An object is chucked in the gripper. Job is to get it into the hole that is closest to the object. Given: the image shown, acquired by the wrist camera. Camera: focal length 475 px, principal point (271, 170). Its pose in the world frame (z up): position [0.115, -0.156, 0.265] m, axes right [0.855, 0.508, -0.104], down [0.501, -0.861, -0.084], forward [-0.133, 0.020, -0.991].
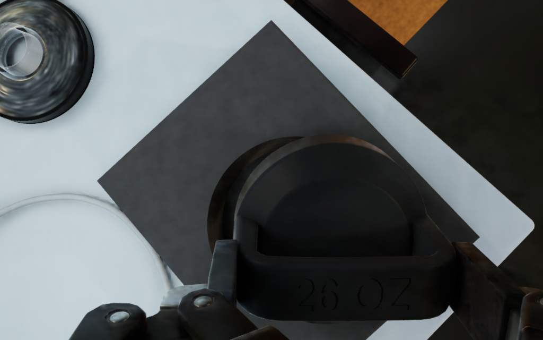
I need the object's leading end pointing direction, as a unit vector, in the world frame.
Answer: [-0.30, 0.24, -0.92]
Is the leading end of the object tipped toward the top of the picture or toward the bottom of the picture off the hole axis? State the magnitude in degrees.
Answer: Up, 20.9°
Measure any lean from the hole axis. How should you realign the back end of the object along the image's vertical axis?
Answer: Tilt it up
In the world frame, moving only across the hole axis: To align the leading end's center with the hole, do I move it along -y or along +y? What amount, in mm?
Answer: -y, 7.8 mm
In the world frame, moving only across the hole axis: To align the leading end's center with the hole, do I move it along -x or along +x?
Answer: -x
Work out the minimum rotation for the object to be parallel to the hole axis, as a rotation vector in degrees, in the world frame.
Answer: [-14, -18, 0]
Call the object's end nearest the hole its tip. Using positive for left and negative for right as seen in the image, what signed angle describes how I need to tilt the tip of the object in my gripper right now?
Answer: -7.8°
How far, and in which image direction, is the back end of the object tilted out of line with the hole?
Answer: 7.8° to the right
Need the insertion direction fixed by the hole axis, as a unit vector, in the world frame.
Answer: [0.00, 0.00, -1.00]
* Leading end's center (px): (325, 223)
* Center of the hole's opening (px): (294, 224)
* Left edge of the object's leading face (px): (234, 228)
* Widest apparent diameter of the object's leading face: 183 px
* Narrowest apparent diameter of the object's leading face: 168 px
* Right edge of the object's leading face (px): (416, 219)
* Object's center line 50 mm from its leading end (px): (349, 284)
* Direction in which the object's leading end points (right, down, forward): [-0.04, -0.28, 0.96]
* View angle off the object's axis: 24.1°
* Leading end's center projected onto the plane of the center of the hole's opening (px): (325, 222)
